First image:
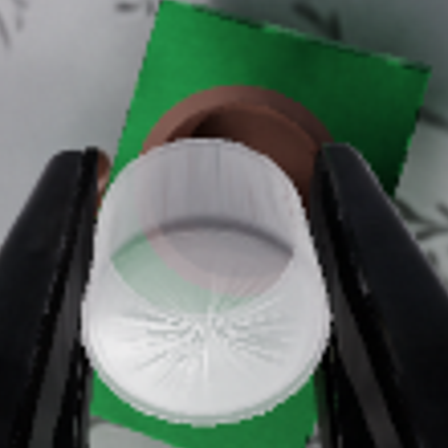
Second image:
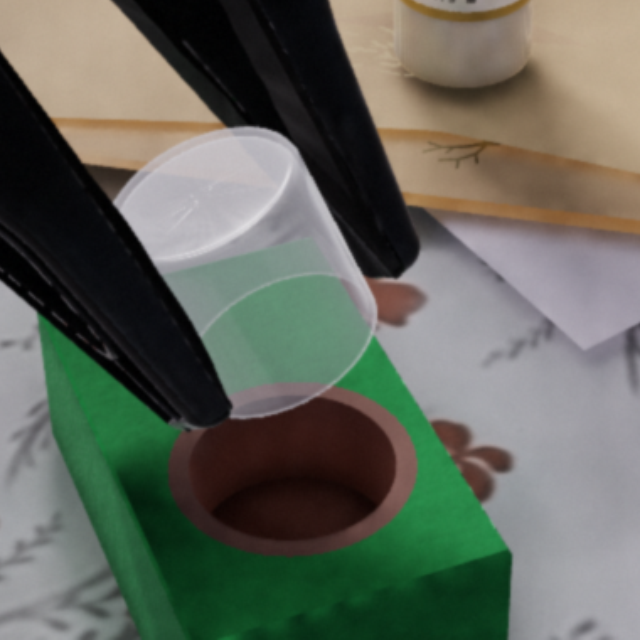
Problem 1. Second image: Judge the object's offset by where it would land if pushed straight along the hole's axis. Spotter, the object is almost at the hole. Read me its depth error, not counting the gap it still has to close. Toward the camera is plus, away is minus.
-2.0 mm
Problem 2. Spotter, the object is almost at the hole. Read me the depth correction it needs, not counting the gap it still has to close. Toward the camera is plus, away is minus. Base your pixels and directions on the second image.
+2.0 mm
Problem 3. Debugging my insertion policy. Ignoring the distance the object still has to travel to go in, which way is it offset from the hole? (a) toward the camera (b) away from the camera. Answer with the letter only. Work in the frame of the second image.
b
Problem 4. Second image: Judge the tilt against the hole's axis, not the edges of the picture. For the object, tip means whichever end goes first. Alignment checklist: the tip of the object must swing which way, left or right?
left
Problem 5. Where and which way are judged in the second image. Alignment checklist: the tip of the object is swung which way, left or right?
right
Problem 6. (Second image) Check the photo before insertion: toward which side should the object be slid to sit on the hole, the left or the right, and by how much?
The right, 1.0 mm
